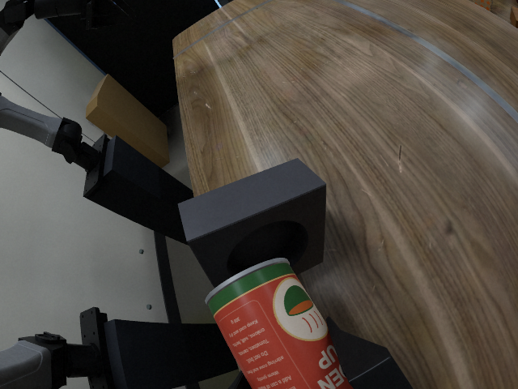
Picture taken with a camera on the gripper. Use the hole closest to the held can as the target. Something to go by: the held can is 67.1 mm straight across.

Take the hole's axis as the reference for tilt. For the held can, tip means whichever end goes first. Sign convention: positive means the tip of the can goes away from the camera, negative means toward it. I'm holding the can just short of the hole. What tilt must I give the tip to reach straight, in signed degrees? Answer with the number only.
18

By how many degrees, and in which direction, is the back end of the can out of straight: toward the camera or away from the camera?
18°, away from the camera
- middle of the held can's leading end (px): (247, 283)
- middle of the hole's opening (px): (269, 255)
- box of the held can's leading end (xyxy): [205, 257, 287, 304]
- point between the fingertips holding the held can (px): (292, 346)
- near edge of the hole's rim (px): (258, 228)
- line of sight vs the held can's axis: 76 degrees
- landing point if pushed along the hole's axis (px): (241, 269)
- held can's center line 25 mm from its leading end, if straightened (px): (261, 311)
